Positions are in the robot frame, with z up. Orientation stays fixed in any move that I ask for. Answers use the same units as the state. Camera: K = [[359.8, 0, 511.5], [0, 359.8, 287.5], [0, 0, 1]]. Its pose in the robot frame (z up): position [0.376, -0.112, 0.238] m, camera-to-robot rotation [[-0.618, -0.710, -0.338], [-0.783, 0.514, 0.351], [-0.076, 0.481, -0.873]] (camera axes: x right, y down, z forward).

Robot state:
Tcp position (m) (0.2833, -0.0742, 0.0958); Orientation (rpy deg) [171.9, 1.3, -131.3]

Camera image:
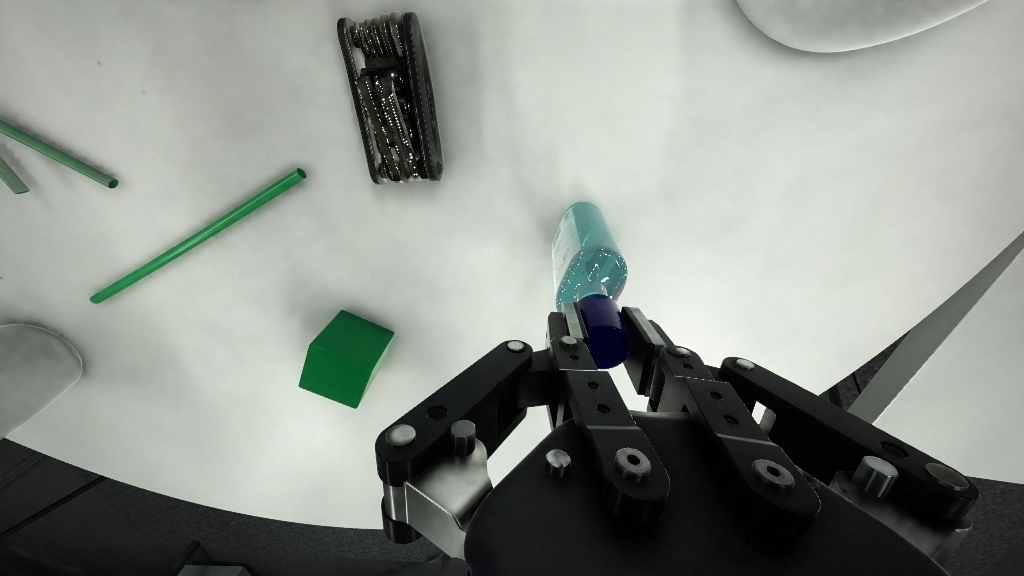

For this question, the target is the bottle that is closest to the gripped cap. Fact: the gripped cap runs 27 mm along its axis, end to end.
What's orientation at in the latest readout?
[171.9, 1.3, -131.3]
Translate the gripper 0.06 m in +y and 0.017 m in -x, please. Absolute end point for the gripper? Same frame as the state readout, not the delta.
(0.2663, -0.0142, 0.0958)
